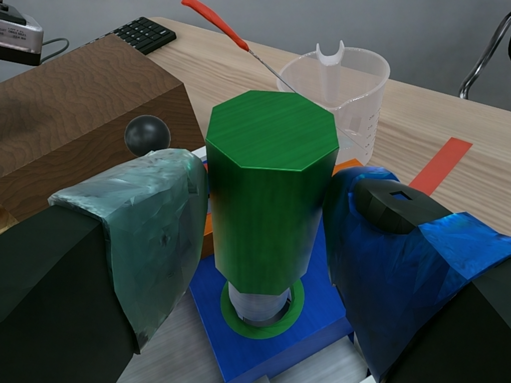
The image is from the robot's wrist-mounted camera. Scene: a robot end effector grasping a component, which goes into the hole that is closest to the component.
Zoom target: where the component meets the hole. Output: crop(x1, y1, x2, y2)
crop(150, 133, 400, 383)
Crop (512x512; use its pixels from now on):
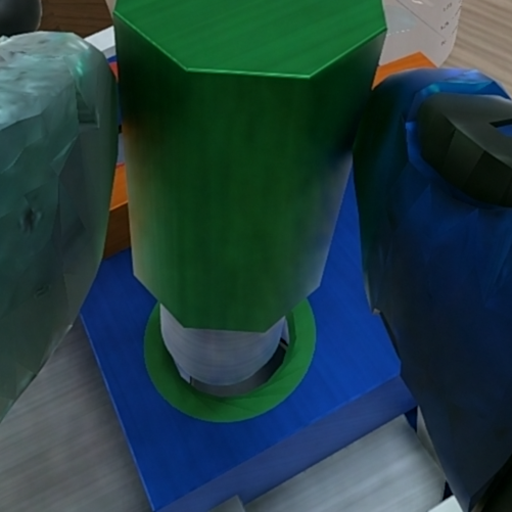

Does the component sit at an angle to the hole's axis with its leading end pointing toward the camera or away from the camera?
Away

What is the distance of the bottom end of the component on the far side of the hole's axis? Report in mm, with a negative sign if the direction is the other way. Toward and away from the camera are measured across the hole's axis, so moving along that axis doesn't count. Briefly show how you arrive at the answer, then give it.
Leading end at [219, 338], hole at [228, 334]
Gap along the axis ≈ 6.1 mm
Pushed straight in, it lands at [227, 356]
Its miss has a component of 20.5 px toward the camera
Scale that way ≈ 6.0 px/mm
Offset = 20.5 / 6.0 = 3.4 mm
So: -3.4

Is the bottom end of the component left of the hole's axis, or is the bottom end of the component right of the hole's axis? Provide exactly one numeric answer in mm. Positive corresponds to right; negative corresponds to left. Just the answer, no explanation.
-1.4

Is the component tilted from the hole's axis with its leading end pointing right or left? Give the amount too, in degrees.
Left, 12°

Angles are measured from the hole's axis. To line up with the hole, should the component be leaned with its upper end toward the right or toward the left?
Its upper end should be leaned toward the left.
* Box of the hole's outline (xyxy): [166, 278, 291, 396]
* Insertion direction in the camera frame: [0.18, 0.67, 0.72]
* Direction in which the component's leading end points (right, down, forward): [-0.04, 0.68, 0.73]
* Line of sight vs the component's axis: 27°
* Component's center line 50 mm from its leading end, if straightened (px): [129, 102]
